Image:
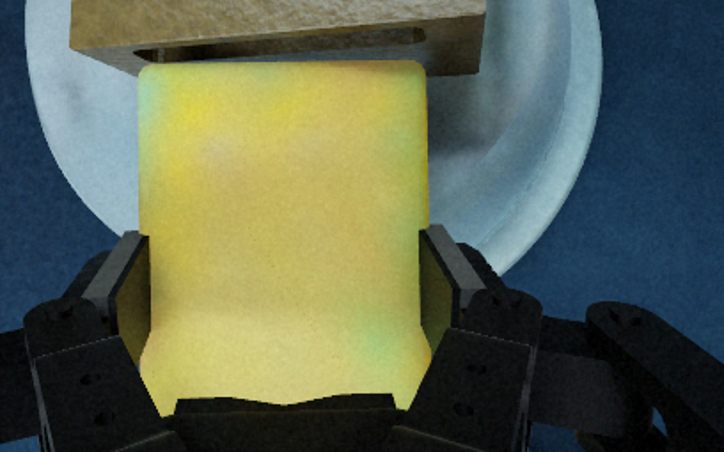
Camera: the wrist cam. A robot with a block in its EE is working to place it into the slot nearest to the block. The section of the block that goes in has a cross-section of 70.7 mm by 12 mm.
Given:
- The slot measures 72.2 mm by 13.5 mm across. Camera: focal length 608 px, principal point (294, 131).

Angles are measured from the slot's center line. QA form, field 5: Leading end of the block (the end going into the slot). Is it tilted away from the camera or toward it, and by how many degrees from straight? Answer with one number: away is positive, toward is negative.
-8°
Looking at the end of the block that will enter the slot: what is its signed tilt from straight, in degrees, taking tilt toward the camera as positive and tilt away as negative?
8°
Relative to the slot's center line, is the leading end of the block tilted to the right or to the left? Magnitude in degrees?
0°
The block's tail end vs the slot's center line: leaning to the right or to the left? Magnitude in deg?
0°
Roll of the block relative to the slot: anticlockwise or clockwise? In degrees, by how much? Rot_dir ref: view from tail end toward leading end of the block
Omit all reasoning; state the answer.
16° clockwise
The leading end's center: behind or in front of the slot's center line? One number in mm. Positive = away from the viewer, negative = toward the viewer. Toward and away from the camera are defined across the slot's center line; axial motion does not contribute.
+3
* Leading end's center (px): (282, 62)
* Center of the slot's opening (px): (273, 46)
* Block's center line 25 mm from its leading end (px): (283, 162)
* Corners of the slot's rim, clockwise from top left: (127, 50), (423, 25), (426, 42), (153, 63)
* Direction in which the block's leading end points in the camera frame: [-0.01, -1.00, 0.01]
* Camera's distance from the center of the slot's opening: 15.0 cm
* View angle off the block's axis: 83°
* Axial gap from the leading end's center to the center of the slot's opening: 3 mm
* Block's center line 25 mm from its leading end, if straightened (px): (283, 162)
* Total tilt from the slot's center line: 8°
